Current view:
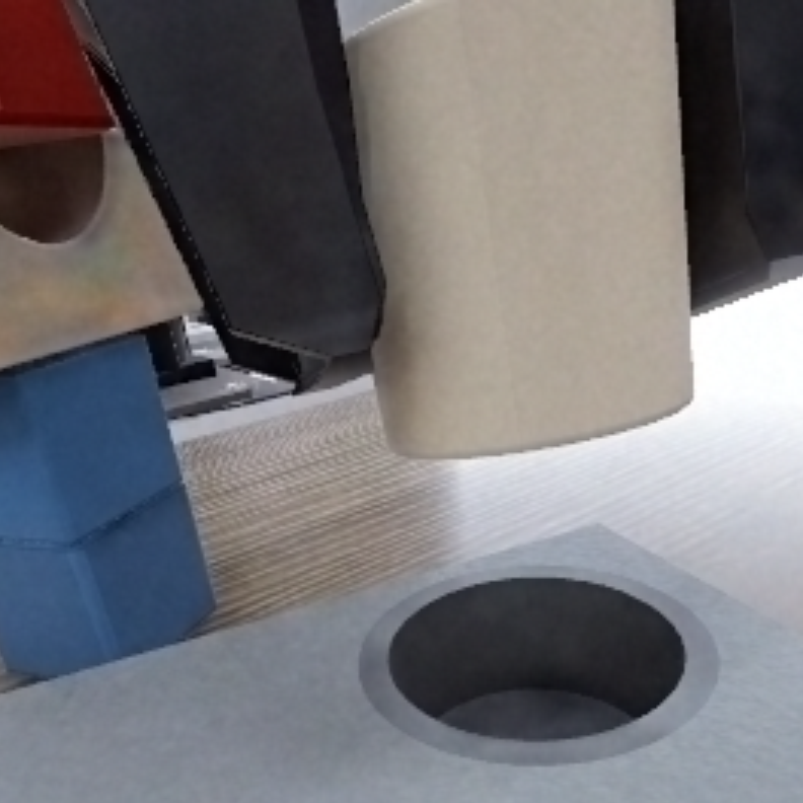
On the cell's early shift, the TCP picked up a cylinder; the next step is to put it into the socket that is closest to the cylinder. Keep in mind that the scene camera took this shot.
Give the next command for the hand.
Tilt the cylinder's rear end 7 degrees right and 8 degrees towards the camera, pivoting on its lower end. Then push it straight in.

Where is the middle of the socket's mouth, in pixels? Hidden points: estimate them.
[532, 645]

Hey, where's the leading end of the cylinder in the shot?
[536, 424]

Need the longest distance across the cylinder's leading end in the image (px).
310 px

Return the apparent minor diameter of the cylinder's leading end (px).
48 px

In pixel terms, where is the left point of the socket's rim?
[389, 646]

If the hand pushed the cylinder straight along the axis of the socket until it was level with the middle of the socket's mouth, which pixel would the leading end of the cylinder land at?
[539, 643]

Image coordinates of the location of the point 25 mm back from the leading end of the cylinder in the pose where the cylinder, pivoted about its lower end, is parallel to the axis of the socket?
[531, 106]

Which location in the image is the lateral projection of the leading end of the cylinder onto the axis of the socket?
[528, 425]

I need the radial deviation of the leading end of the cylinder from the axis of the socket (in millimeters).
0.8 mm
